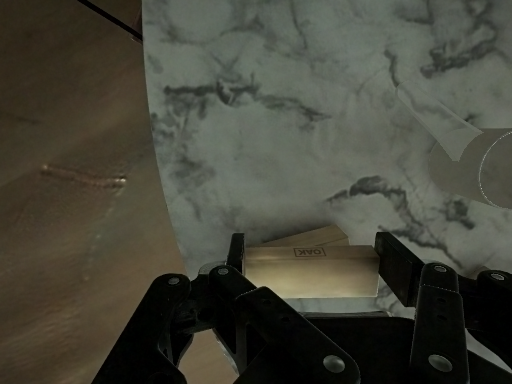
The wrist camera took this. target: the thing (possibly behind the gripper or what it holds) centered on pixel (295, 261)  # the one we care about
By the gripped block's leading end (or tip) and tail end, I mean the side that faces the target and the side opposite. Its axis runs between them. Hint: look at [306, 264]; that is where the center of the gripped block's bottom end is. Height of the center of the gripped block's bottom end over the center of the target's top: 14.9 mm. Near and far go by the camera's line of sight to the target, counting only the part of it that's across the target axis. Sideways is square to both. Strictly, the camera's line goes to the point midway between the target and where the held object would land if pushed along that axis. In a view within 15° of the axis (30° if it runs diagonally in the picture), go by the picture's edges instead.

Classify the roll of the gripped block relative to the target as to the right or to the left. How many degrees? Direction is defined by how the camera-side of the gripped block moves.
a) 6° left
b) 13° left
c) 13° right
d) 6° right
c
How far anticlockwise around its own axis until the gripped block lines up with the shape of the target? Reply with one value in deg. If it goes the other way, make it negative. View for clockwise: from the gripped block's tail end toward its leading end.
13
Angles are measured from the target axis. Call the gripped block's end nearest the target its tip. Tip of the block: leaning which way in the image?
Right
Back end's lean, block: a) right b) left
b
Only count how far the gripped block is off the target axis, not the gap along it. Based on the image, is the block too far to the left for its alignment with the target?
No
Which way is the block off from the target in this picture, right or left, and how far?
Right, 5.4 mm
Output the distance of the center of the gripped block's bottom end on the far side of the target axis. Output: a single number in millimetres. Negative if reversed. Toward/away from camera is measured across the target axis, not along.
-3.6
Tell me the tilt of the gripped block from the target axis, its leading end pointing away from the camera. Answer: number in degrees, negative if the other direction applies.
-3
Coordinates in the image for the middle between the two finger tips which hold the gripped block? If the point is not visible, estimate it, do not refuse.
[306, 241]
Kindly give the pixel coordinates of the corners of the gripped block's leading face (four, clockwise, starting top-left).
[242, 247], [372, 244], [367, 281], [243, 284]
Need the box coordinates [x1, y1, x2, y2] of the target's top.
[236, 236, 353, 286]
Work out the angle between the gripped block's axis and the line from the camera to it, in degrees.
33°
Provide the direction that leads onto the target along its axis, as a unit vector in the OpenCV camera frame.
[-0.06, -0.22, 0.97]
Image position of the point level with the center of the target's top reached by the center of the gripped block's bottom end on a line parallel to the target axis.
[301, 253]
